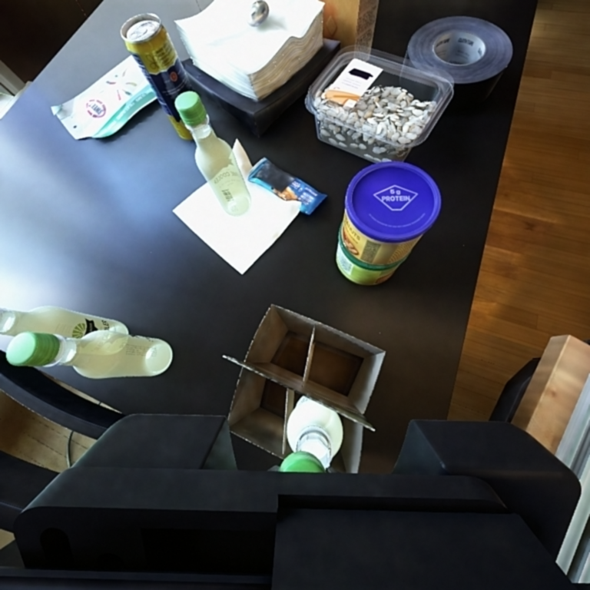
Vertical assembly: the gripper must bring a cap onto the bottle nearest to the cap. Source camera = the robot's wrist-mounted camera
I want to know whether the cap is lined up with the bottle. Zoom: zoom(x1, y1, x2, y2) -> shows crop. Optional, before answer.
zoom(260, 410, 390, 540)
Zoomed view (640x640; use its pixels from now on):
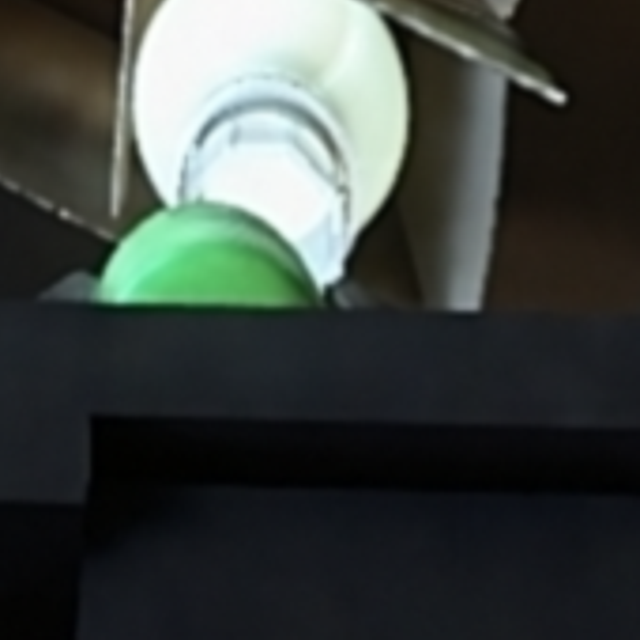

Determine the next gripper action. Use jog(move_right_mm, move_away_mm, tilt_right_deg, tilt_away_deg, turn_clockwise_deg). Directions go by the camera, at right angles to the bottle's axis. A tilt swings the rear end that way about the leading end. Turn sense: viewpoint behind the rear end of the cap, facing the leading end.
jog(4.8, -5.5, -5, 6, 0)
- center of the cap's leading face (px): (208, 339)
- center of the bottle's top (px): (261, 233)
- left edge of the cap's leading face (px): (90, 319)
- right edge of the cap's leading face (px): (326, 359)
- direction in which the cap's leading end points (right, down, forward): [-0.02, 0.38, 0.93]
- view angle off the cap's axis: 15 deg
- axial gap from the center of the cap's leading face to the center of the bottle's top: 17.4 mm
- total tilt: 8 deg
